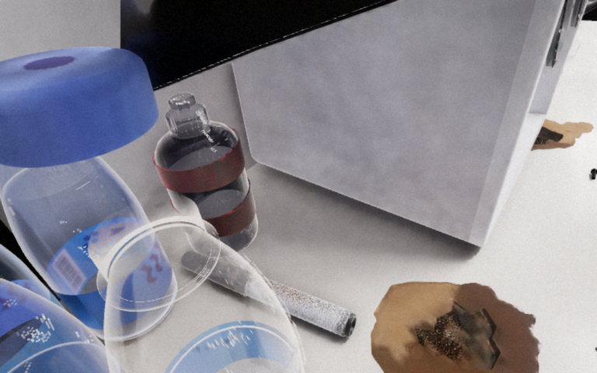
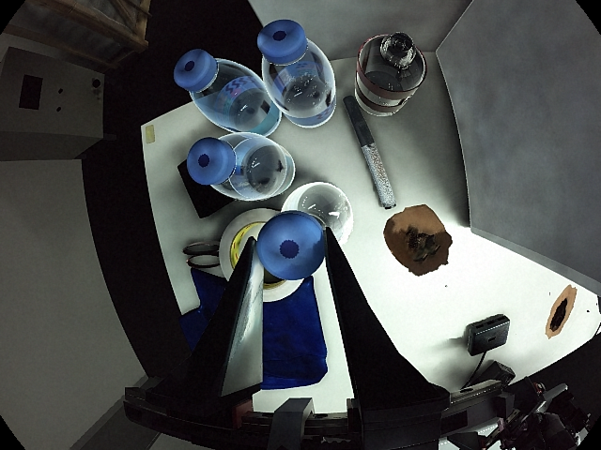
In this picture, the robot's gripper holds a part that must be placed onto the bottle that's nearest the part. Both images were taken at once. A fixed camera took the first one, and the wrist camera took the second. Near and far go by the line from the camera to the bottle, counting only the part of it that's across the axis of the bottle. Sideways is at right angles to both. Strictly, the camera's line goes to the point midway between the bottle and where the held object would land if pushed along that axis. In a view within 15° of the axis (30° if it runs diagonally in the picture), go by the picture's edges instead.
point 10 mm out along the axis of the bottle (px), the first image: (146, 229)
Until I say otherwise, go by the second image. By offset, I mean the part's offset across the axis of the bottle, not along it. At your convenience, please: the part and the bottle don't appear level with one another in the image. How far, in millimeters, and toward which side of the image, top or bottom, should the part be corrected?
Toward the bottom, 3 mm
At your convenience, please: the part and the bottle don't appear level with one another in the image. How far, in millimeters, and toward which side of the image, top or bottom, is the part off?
Toward the top, 3 mm
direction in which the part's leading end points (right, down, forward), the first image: [0.03, 0.81, 0.59]
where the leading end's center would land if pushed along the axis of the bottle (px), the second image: (304, 227)
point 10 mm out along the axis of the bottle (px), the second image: (305, 236)
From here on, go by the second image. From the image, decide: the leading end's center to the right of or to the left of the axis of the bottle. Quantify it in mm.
left, 2 mm
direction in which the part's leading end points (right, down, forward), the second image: [0.10, -0.20, 0.97]
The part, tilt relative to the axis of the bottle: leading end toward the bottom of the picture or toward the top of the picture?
up
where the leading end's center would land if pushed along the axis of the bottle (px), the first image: (148, 253)
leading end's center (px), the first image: (80, 127)
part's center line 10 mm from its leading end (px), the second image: (290, 247)
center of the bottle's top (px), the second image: (307, 232)
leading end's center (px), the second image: (293, 241)
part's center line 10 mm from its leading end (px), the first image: (58, 80)
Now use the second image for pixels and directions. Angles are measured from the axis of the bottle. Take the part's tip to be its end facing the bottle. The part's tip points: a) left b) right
a
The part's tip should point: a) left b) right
b
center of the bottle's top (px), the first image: (160, 255)
